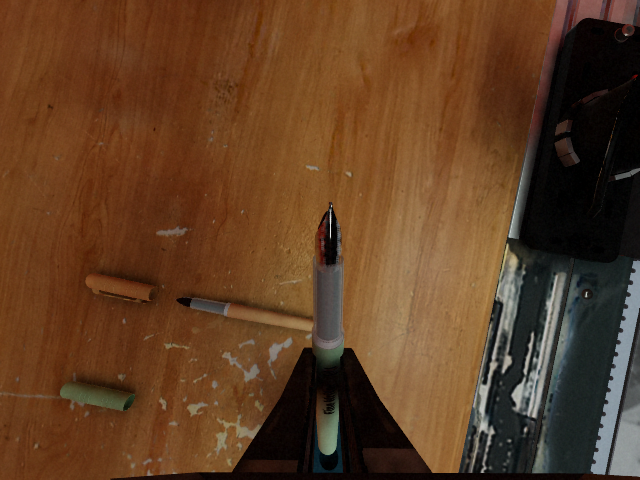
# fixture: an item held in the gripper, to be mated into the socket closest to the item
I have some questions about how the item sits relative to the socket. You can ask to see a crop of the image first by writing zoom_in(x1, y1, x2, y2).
zoom_in(280, 380, 380, 480)
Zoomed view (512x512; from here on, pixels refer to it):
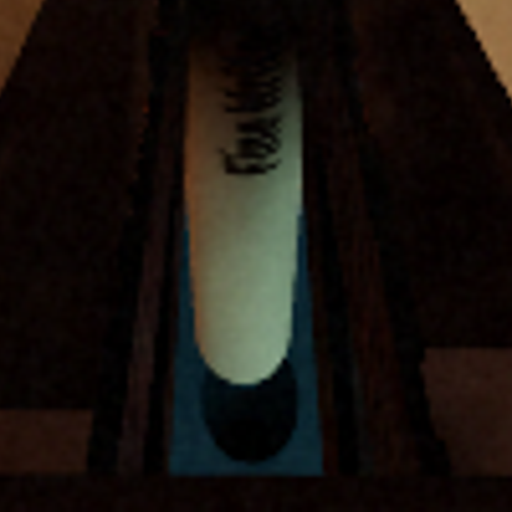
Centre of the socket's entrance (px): [250, 398]
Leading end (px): [242, 330]
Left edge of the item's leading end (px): [195, 328]
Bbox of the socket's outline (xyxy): [201, 336, 299, 463]
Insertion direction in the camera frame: [0.02, 0.85, 0.53]
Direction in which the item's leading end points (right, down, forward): [0.01, 0.89, 0.46]
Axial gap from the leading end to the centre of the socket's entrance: 24.9 mm
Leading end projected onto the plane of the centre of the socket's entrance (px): [242, 420]
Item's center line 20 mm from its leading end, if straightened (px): [242, 242]

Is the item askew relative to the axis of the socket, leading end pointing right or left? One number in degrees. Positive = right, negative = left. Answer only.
0

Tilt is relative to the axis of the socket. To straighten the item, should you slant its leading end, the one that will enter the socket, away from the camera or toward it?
away

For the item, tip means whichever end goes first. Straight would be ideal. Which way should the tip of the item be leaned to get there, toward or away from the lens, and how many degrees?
Away from the lens, 4°
